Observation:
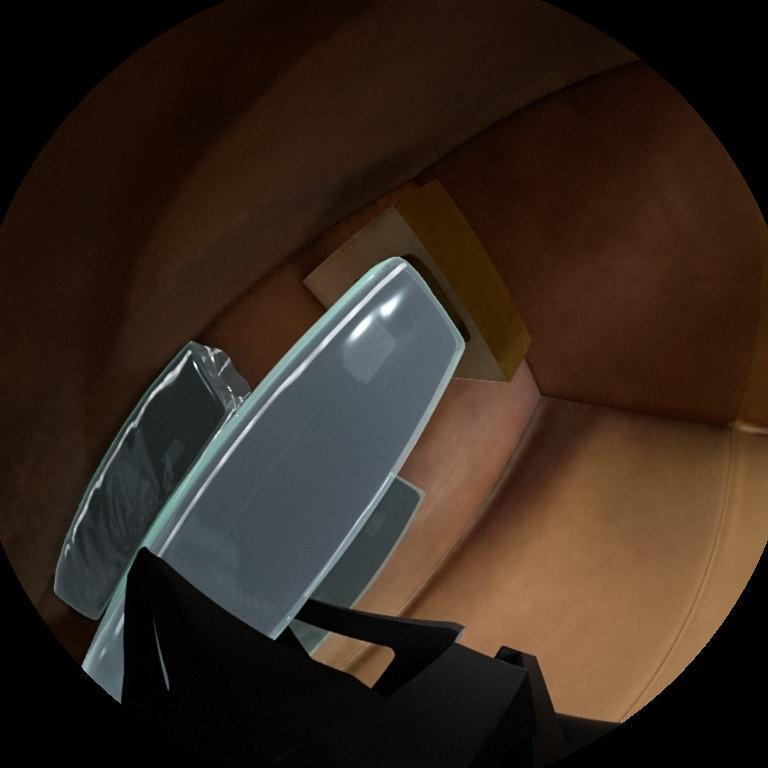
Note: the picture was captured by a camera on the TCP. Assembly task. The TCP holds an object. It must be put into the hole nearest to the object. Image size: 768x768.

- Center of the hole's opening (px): [431, 302]
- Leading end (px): [423, 308]
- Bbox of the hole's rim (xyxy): [386, 253, 470, 343]
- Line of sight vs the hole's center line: 54°
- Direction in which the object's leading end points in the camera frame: [0.56, -0.75, 0.35]
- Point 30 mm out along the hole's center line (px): [394, 344]
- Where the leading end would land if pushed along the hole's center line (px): [439, 290]
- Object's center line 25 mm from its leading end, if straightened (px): [387, 349]
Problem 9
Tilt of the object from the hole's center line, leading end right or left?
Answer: Left
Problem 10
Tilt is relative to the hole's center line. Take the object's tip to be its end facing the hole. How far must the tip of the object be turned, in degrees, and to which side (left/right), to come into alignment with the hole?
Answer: 3 degrees, right
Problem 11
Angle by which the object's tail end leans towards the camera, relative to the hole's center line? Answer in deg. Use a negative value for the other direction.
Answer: 3
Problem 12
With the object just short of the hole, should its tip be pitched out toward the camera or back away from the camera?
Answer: Out toward the camera
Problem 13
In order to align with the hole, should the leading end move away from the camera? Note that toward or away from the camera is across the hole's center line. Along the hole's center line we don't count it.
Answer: Yes
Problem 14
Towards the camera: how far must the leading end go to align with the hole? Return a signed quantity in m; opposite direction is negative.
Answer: -0.0110
